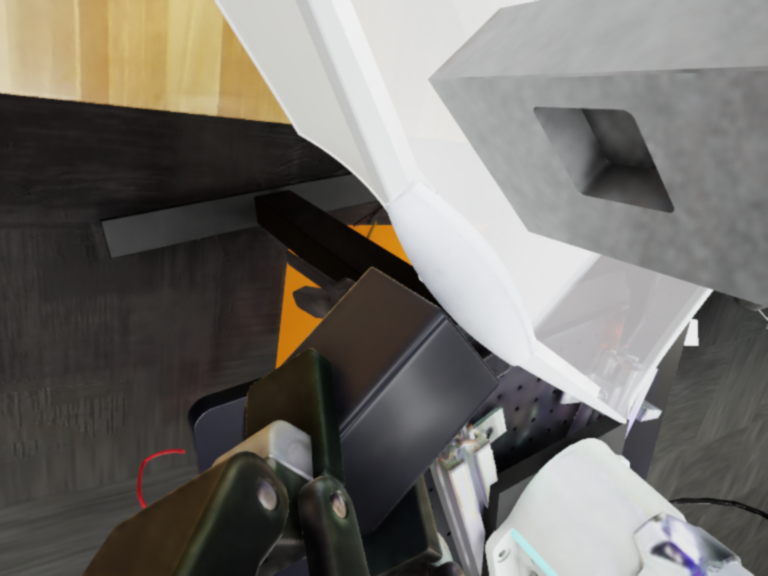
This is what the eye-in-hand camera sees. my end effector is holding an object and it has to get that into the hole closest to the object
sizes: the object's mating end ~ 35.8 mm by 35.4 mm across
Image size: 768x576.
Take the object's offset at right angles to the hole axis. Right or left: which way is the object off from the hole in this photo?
It's off to the left.
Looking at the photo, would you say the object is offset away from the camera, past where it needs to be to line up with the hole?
Yes
